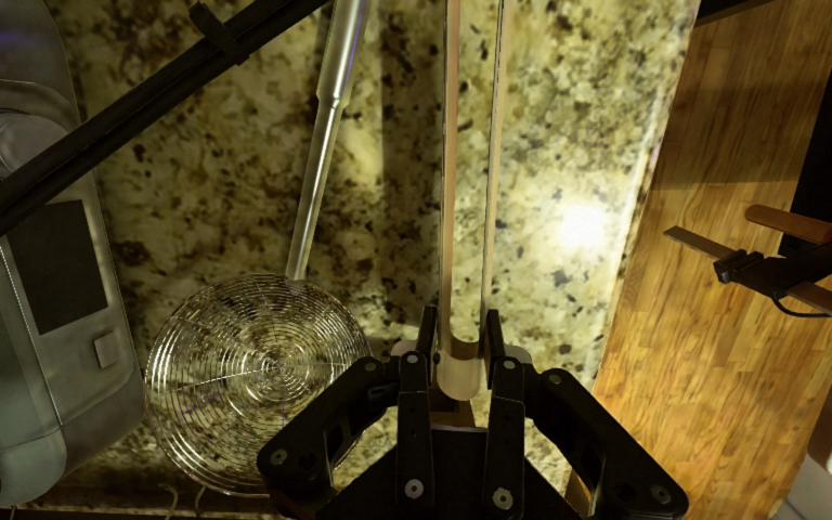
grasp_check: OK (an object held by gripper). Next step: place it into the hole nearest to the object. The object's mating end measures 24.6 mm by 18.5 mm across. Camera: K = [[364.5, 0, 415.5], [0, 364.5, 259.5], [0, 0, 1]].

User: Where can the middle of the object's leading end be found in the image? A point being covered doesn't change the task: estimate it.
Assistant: (460, 389)
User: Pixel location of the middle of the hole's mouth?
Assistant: (437, 399)
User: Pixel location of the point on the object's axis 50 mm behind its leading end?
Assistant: (464, 312)
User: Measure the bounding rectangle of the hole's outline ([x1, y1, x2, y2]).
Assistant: [415, 388, 460, 412]
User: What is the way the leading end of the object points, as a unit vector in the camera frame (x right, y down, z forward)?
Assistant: [0.00, 0.94, 0.34]
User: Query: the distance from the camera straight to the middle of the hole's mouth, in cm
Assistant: 23.6 cm
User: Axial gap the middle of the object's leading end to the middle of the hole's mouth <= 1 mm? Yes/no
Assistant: no
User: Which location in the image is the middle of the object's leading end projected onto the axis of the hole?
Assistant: (439, 381)
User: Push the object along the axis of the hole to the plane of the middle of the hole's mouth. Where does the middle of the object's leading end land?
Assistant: (458, 408)
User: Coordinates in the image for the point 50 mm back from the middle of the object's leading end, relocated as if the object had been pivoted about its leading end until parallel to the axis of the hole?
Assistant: (470, 313)
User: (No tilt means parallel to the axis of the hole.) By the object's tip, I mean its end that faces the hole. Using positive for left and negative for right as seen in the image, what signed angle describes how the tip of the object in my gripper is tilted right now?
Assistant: -4°
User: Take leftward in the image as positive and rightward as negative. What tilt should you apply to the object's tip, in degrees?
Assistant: 4°
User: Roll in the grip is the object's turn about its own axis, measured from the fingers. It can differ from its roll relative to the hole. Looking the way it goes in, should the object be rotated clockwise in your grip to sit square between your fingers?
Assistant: No
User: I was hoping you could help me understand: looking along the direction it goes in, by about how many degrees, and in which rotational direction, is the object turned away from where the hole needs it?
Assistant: 20° clockwise
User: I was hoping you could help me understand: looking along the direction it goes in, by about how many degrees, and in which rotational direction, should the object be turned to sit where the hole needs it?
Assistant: 20° counterclockwise
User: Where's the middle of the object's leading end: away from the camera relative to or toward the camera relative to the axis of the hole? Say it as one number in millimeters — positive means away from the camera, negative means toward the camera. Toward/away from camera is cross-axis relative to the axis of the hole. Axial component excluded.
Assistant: -3.9
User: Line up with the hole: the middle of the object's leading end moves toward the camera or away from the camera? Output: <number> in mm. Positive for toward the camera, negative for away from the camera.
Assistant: -3.9
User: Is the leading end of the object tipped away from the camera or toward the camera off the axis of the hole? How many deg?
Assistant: 0°
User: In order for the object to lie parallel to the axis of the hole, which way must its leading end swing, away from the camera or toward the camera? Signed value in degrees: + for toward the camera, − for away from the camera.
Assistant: 0
